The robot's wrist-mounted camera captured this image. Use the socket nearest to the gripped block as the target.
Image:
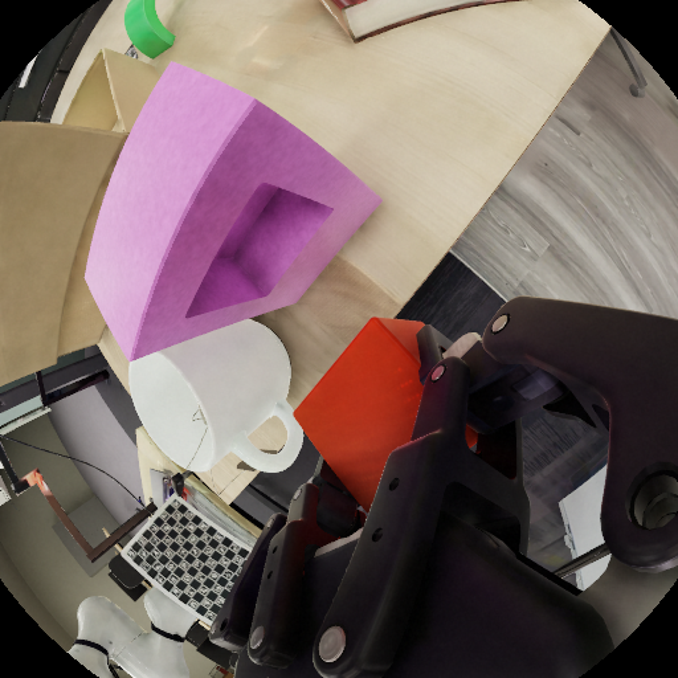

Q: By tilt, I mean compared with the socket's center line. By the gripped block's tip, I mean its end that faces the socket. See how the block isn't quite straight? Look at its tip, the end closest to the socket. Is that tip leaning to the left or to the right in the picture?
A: Right
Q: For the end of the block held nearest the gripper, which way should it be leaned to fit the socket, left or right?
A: right
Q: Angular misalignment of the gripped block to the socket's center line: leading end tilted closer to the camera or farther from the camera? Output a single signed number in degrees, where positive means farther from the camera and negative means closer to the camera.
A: 20
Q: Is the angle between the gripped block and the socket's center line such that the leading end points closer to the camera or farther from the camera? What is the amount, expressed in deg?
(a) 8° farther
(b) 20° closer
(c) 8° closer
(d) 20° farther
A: d
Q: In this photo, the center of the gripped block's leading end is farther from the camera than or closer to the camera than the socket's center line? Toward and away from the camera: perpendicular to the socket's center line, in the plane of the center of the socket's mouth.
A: farther
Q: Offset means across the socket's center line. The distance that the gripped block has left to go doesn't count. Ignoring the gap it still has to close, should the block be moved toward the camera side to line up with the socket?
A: Yes
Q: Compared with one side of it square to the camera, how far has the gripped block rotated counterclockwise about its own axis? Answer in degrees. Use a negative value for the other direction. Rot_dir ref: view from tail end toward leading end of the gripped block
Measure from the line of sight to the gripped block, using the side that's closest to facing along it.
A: 25
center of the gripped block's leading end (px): [361, 362]
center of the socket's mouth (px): [264, 255]
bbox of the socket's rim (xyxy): [183, 181, 334, 319]
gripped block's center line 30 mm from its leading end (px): [408, 416]
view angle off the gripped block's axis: 73°
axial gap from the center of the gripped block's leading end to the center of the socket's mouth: 55 mm
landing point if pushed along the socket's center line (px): [274, 273]
